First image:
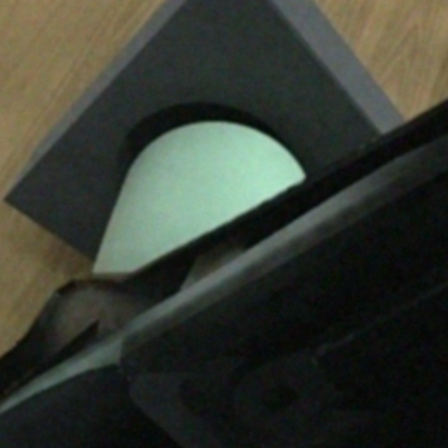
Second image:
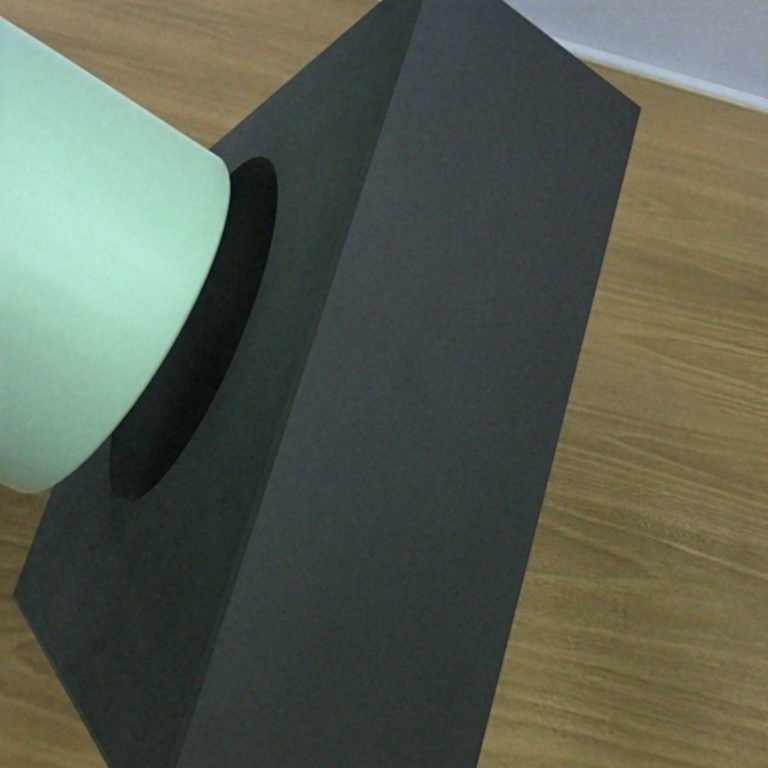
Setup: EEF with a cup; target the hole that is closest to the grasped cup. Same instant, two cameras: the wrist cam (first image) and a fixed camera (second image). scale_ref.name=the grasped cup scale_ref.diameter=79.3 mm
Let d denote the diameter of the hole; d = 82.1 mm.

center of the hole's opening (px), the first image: [203, 187]
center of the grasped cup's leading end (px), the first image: [214, 212]
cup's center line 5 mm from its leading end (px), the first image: [213, 218]
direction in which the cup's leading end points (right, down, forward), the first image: [0.14, -0.61, 0.78]
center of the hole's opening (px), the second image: [184, 324]
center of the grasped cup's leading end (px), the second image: [114, 316]
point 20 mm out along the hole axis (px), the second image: [96, 288]
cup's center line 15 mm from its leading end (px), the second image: [46, 278]
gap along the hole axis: 15 mm
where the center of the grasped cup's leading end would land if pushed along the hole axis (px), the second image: [183, 343]
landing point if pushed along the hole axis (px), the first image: [218, 189]
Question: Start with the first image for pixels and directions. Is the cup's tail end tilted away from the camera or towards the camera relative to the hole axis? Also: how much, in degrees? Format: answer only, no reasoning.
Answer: 9.4° towards
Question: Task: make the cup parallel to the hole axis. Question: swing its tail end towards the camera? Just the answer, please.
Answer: no
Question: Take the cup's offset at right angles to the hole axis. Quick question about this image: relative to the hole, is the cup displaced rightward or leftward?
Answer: It's displaced rightward.
